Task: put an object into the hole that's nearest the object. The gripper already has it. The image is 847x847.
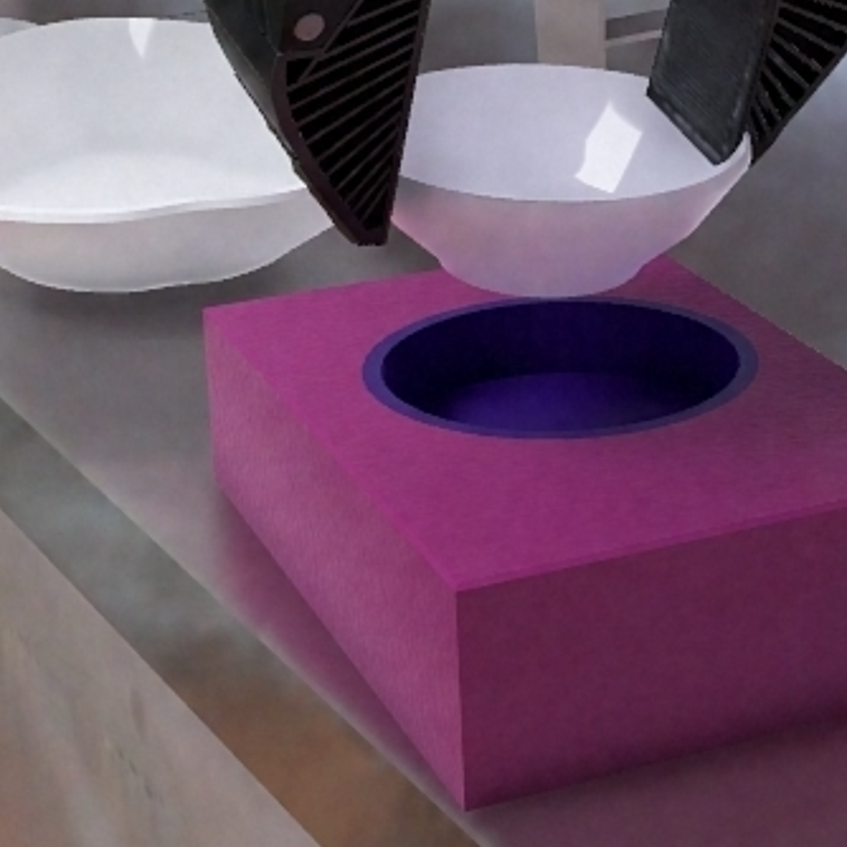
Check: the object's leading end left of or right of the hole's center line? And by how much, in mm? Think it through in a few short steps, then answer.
Leading end at (539, 256), hole at (559, 361)
Gap along the axis ≈ 19.2 mm
Pushed straight in, it lands at (542, 359)
Its miss has a component of 16.9 px left
Scale that way ≈ 5.66 px/mm
Offset = 16.9 / 5.66 = 3.0 mm
So: 3.0 mm left
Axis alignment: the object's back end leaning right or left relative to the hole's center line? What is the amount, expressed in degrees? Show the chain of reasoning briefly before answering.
Leading end at (539, 256)
20 mm back along its center line: (544, 149)
If it were straight, that would be at (536, 146)
The difference has a component of 7.8 px right
At about 5.81 px/mm, that's 7.8 / 5.81 = 1.3 mm
Its back end leans asin(1.3 / 20) = 4° that way, so its leading end points left
So: 4 degrees right
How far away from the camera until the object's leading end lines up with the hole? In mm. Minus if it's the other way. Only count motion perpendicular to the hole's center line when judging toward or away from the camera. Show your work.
Leading end at (539, 256), hole at (559, 361)
Gap along the axis ≈ 19.2 mm
Pushed straight in, it lands at (542, 359)
Its miss has a component of 2.5 px away from the camera
Scale that way ≈ 2.04 px/mm
Offset = 2.5 / 2.04 = 1.2 mm
So: -1.2
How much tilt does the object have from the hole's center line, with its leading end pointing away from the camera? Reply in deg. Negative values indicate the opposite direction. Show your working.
If it were straight, the object would be seen about 71° from end-on
It's seen about 67° from end-on
Its back end leans 71 - 67 = 4° towards the camera, so its leading end points away from the camera
So: 4
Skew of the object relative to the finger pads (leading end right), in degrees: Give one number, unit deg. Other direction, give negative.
-1
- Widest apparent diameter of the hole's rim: 357 px
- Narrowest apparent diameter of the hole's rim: 129 px
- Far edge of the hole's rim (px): (557, 301)
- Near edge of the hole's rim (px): (562, 431)
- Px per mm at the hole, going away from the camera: 2.0
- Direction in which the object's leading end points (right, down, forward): [-0.03, 0.94, 0.34]
